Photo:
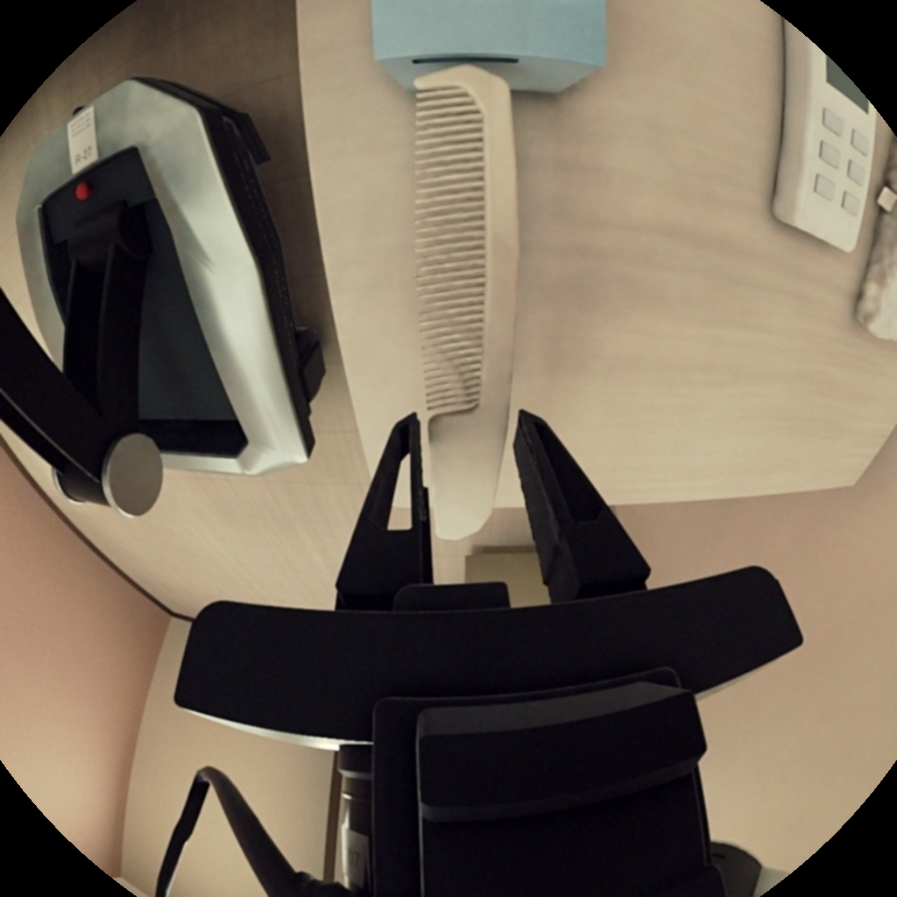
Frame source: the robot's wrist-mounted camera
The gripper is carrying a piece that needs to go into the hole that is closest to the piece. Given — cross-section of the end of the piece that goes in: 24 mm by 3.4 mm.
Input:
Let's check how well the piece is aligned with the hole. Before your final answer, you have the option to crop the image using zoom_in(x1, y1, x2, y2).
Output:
zoom_in(240, 0, 640, 400)
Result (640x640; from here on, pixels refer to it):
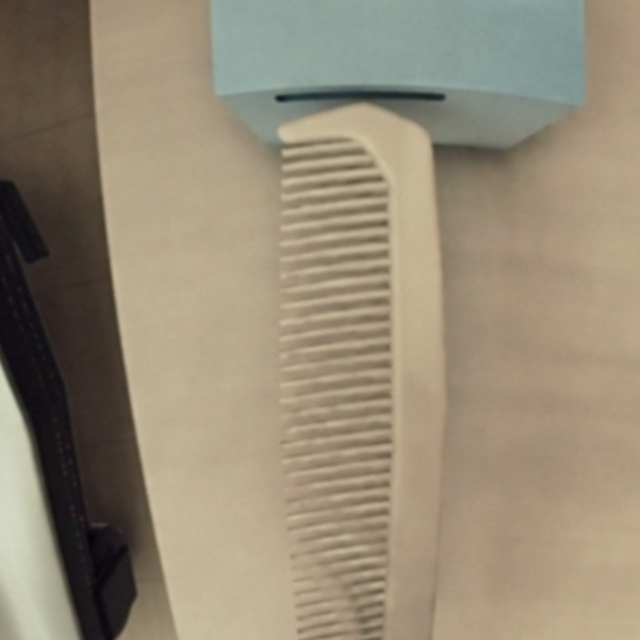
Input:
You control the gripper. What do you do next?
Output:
Swing the piece's tail end 5° away from the viewer, pivoting on its leading end. Twist it 6° anticlockwise, as seen from its tail end. Shift the piece 2.8 mm away from the viewer. Then guide it straight in.
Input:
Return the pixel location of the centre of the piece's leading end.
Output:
(360, 103)
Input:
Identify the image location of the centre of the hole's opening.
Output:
(360, 95)
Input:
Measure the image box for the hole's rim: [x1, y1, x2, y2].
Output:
[272, 94, 448, 102]
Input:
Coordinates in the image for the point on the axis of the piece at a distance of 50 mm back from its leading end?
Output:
(359, 398)
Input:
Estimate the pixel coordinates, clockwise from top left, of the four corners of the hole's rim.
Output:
(272, 95), (448, 94), (444, 101), (276, 102)
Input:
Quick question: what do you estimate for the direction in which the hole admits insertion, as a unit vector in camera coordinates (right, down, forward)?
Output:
[-0.03, -0.72, -0.70]
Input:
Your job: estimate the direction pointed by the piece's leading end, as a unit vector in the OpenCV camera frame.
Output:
[0.00, -0.78, -0.63]
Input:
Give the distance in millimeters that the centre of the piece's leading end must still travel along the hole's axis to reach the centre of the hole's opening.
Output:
2.4 mm
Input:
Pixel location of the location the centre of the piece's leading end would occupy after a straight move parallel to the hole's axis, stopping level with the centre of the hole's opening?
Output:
(360, 90)
